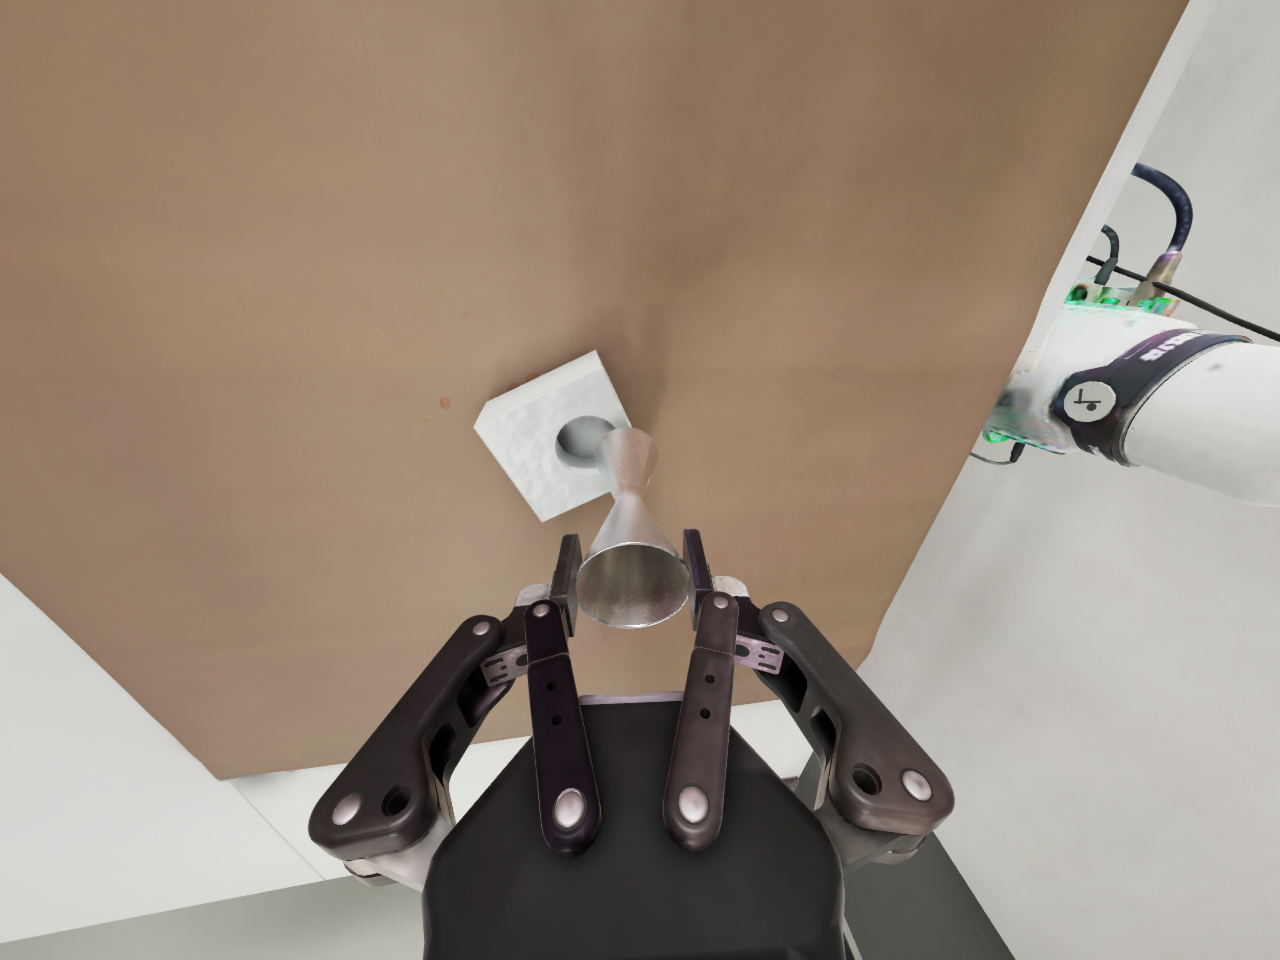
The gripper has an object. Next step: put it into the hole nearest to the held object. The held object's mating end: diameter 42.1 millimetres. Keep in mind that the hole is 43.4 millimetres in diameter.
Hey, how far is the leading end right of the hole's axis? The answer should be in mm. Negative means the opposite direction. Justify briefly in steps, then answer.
Leading end at (626, 456), hole at (588, 446)
Gap along the axis ≈ 9.2 mm
Pushed straight in, it lands at (624, 450)
Its miss has a component of 34.3 px right
Scale that way ≈ 1.49 px/mm
Offset = 34.3 / 1.49 = 23.0 mm
Final answer: 23.0
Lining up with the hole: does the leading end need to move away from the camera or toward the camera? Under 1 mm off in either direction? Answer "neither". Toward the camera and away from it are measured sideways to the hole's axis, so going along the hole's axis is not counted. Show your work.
Leading end at (626, 456), hole at (588, 446)
Gap along the axis ≈ 9.2 mm
Pushed straight in, it lands at (624, 450)
Its miss has a component of 11.7 px away from the camera
Scale that way ≈ 1.35 px/mm
Offset = 11.7 / 1.35 = 8.7 mm
Final answer: toward
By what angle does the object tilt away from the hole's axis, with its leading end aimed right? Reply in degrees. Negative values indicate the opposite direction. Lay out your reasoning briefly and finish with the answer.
Leading end at (626, 456)
50 mm back along its center line: (628, 498)
If it were straight, that would be at (639, 497)
The difference has a component of 10.6 px left
At about 1.82 px/mm, that's 10.6 / 1.82 = 5.8 mm
Its rear end leans asin(5.8 / 50) = 7° that way, so its leading end points right
Final answer: 7
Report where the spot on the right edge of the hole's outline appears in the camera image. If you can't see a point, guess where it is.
(620, 439)
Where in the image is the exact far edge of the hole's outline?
(595, 474)
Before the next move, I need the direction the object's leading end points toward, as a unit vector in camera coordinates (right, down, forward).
[-0.05, -0.51, 0.86]
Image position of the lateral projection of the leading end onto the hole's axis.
(589, 452)
